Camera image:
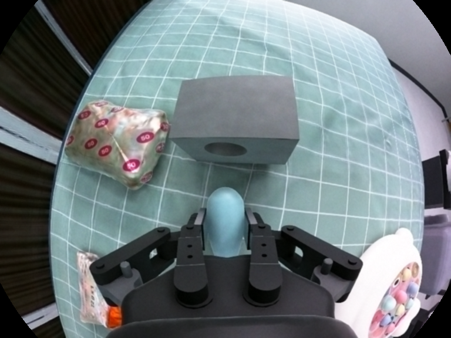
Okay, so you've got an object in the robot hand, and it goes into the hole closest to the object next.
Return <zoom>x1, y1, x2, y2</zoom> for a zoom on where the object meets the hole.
<zoom>100, 100, 300, 300</zoom>
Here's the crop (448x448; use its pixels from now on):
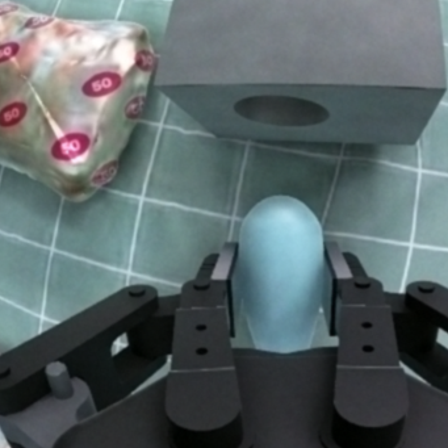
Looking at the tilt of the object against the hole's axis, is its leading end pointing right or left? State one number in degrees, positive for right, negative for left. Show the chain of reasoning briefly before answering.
Leading end at [279, 195]
50 mm back along its center line: [282, 327]
If it were straight, that would be at [268, 328]
The difference has a component of 14.1 px right
At about 2.7 px/mm, that's 14.1 / 2.7 = 5.2 mm
Its tail end leans asin(5.2 / 50) = 6° that way, so its leading end points left
Final answer: -6
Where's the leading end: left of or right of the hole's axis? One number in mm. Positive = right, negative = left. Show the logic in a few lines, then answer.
Leading end at [279, 195], hole at [281, 112]
Gap along the axis ≈ 31.5 mm
Pushed straight in, it lands at [286, 115]
Its miss has a component of 5.3 px right
Scale that way ≈ 2.59 px/mm
Offset = 5.3 / 2.59 = 2.0 mm
Final answer: 2.0
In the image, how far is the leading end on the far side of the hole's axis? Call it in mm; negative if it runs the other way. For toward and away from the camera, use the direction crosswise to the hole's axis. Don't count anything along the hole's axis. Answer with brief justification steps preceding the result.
Leading end at [279, 195], hole at [281, 112]
Gap along the axis ≈ 31.5 mm
Pushed straight in, it lands at [286, 115]
Its miss has a component of 2.1 px farther from the camera
Scale that way ≈ 0.83 px/mm
Offset = 2.1 / 0.83 = 2.5 mm
Final answer: 2.5
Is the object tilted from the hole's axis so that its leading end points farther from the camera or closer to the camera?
Closer
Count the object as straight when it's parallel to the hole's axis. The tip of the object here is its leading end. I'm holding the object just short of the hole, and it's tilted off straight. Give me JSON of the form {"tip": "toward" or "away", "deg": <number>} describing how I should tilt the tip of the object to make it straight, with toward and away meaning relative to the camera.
{"tip": "away", "deg": 3}
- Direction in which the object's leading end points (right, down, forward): [-0.02, -0.99, 0.17]
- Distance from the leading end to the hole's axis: 3.3 mm
